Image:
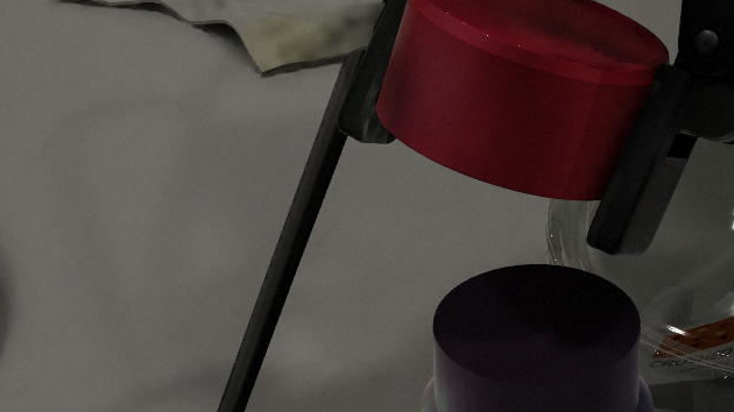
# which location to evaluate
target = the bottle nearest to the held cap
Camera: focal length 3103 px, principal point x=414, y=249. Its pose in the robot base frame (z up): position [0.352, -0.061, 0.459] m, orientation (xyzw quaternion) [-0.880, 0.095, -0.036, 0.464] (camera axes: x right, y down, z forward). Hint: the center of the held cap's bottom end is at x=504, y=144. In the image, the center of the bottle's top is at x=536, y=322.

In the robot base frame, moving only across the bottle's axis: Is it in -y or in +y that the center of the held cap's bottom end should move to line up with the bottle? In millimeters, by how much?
-y, 3.2 mm
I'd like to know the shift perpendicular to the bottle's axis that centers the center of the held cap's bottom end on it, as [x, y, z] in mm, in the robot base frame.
[5.6, -3.2, 0.0]
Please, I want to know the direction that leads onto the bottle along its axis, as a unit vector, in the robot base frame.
[0.00, 0.00, -1.00]
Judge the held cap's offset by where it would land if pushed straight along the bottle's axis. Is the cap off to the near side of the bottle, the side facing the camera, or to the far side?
far
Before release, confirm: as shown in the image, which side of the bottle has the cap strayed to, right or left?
Left
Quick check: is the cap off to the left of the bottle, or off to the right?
It's off to the left.
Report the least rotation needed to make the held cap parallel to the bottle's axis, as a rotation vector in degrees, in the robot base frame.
[9, -20, 0]
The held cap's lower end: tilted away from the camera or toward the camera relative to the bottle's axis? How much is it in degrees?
toward, 13°
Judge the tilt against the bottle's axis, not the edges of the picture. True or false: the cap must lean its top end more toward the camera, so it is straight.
True
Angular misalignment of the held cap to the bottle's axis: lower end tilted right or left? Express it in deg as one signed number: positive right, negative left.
-17
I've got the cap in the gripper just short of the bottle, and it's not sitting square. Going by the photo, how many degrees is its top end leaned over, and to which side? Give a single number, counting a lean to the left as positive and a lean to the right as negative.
-17°
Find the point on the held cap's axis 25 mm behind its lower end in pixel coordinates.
x=541, y=27
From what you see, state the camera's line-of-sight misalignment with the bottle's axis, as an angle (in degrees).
54°
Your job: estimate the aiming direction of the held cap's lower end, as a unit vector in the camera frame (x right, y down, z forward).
[-0.28, 0.89, 0.35]
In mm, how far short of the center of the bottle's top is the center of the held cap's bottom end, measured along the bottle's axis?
41.5 mm
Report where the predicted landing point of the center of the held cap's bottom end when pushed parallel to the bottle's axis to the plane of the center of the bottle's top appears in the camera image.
x=505, y=317
